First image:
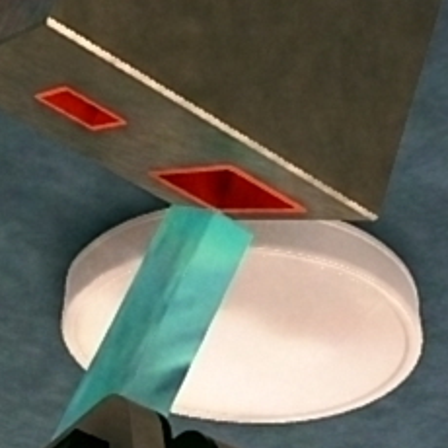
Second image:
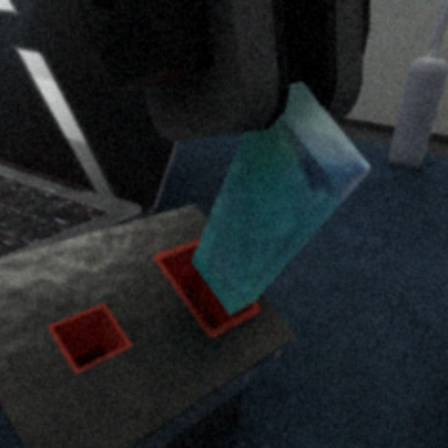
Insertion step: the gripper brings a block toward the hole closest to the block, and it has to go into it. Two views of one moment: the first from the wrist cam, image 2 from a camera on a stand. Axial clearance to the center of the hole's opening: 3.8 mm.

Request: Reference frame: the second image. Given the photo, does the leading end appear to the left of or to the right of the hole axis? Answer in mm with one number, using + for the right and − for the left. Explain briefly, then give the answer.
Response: Leading end at (223, 281), hole at (208, 283)
Gap along the axis ≈ 3.8 mm
Pushed straight in, it lands at (219, 290)
Its miss has a component of 12.5 px to the right
Scale that way ≈ 4.57 px/mm
Offset = 12.5 / 4.57 = 2.7 mm
=> 2.7
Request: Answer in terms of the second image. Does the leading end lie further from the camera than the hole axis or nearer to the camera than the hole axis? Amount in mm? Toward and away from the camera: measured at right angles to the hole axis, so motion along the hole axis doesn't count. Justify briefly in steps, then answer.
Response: The second image: leading end at (223, 281), hole at (208, 283)
The first image: leading end at (211, 218), hole at (223, 191)
Let g be the gap along the axis, d the offset away from the second image's camera, and s the offset to the right in the second image
s ≈ 2.7 mm
In the second image it looks 1.8 mm out along the axis: 0.58 g + 0.82 d - 0.02 s = 1.8
In the first image it looks 4.4 mm out along the axis: 0.96 g - 0.01 d + 0.26 s = 4.4
Solving: g = 3.8 mm, d = -0.5 mm
=> nearer, 0.5 mm
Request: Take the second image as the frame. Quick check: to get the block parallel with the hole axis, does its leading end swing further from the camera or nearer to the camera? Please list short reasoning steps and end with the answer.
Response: If it were straight, the block would be seen about 36° from end-on
It's seen about 30° from end-on
Its tail end leans 36 - 30 = 6° nearer to the camera, so its leading end points further from the camera
=> nearer
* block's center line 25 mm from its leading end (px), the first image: (134, 374)
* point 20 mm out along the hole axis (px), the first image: (176, 320)
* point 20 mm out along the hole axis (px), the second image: (234, 224)
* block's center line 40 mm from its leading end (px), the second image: (310, 141)
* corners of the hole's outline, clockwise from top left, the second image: (159, 259), (206, 242), (255, 306), (210, 331)
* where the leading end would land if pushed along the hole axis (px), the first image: (219, 194)
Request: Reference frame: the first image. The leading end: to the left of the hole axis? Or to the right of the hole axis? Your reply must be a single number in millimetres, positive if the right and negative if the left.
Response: -0.3
